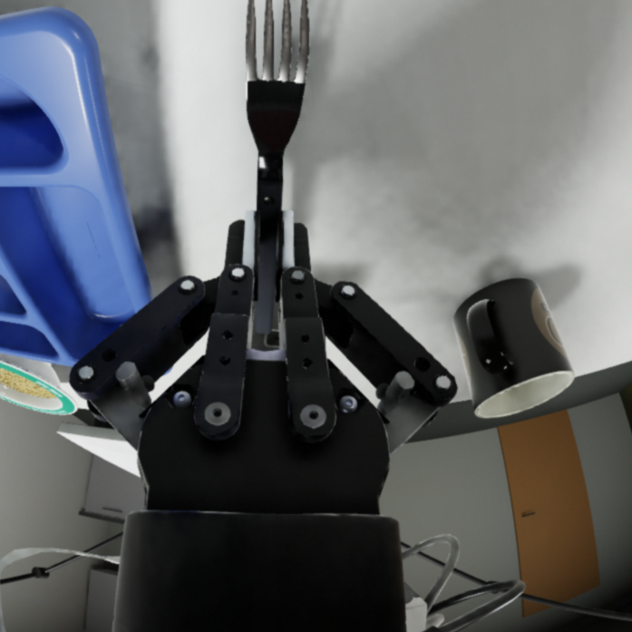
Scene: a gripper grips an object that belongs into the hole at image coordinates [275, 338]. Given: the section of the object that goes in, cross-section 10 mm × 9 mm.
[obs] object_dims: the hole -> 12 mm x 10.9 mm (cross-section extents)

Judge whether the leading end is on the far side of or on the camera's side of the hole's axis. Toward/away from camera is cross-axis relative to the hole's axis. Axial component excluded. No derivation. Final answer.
far side

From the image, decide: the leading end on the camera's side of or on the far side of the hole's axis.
far side

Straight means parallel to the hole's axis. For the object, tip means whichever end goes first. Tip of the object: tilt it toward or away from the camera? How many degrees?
Away, 4°

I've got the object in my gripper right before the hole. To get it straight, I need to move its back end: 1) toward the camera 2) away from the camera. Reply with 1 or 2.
1
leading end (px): (263, 328)
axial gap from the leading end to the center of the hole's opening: 9.4 mm
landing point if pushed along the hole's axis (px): (263, 335)
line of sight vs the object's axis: 35 degrees
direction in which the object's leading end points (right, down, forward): [-0.03, 0.73, 0.68]
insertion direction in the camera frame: [-0.03, 0.68, 0.73]
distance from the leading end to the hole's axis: 8.1 mm
